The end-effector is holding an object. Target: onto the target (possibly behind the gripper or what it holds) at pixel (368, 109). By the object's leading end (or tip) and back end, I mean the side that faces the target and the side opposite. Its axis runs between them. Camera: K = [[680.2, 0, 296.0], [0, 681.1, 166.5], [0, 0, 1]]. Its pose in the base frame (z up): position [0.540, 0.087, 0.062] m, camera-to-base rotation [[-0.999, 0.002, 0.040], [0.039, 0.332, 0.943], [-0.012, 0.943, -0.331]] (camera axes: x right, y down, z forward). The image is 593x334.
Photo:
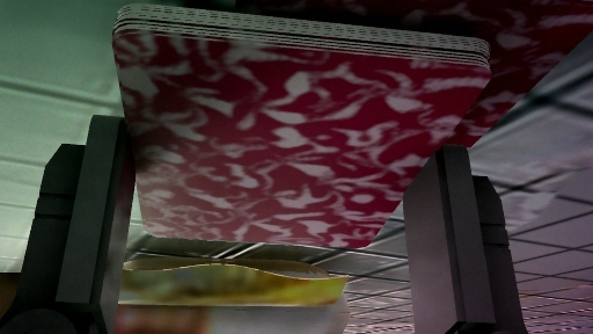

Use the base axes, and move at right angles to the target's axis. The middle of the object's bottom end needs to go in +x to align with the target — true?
No

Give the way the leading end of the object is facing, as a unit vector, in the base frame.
[0.00, 0.10, -0.99]

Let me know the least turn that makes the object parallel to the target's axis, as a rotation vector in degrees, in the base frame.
[-6, 0, 0]

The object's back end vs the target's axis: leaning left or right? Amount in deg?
0 degrees

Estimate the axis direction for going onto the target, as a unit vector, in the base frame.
[0.00, 0.00, -1.00]

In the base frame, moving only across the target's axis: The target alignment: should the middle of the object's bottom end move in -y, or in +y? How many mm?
-y, 2.7 mm

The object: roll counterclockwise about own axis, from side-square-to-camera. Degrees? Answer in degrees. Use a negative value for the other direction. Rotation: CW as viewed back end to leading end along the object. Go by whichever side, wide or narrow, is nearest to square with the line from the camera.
-6

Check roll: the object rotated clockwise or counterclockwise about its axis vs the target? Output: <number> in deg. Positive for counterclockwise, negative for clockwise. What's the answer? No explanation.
-1

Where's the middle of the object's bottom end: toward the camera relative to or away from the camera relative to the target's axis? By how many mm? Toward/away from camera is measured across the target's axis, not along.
Away, 2.8 mm

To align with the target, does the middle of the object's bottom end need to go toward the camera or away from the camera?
Toward

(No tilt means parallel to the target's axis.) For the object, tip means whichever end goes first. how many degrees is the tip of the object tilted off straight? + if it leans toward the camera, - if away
-6°
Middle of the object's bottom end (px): (277, 151)
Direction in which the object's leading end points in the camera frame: [0.01, -0.90, 0.43]
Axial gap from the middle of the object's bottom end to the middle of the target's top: 8.2 mm
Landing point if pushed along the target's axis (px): (278, 115)
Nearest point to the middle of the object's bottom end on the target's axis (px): (369, 146)
